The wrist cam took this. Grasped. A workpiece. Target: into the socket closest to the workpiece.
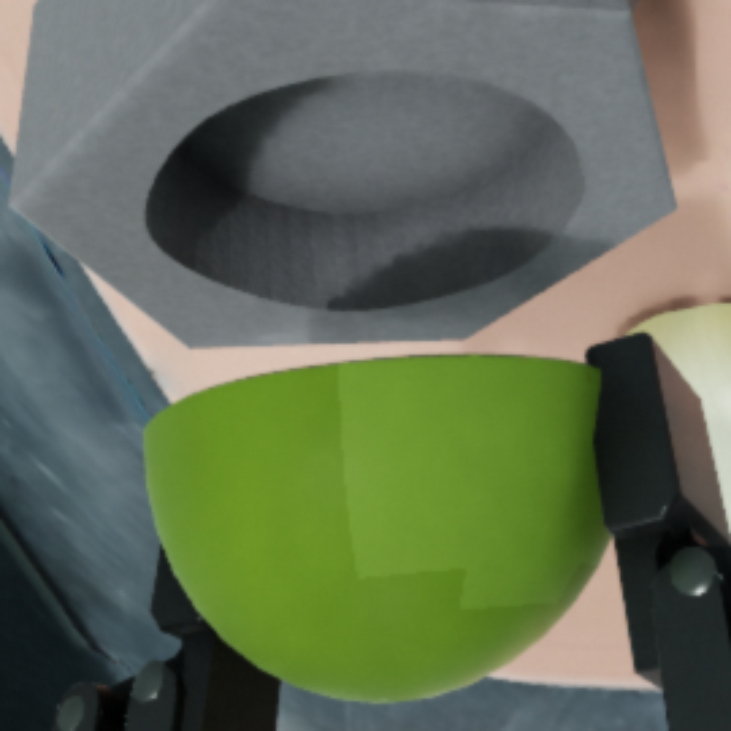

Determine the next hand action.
Tilt the workpiece's back end 3 degrees right and 11 degrees closer to the camera, pivoting on its leading end. Move the workpiece 2 mm closer to the camera. Then guide it straight in.
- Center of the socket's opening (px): [373, 210]
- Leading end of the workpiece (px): [395, 415]
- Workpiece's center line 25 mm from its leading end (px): [411, 655]
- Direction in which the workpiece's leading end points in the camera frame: [-0.10, -0.89, 0.45]
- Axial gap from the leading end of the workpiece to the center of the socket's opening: 27 mm
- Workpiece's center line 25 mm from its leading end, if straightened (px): [424, 648]
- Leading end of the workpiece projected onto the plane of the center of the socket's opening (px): [372, 220]
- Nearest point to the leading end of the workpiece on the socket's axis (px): [397, 407]
